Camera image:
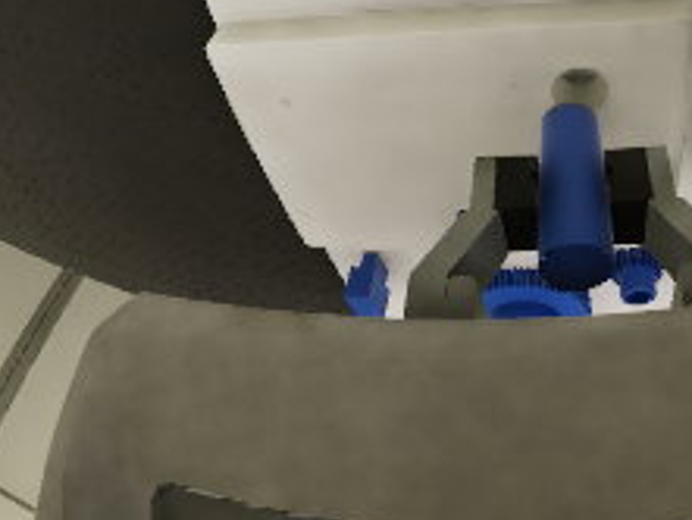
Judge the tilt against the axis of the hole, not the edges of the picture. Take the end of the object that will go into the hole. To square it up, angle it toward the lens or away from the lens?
Toward the lens
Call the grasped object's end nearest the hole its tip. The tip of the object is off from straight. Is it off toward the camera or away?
away
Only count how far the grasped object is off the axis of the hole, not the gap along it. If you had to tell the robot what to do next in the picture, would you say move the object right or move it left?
I'd say move it right.
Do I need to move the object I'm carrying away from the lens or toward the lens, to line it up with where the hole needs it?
I need to move it away from the lens.
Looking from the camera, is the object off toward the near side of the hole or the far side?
Near side
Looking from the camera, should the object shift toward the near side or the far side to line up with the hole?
Far side
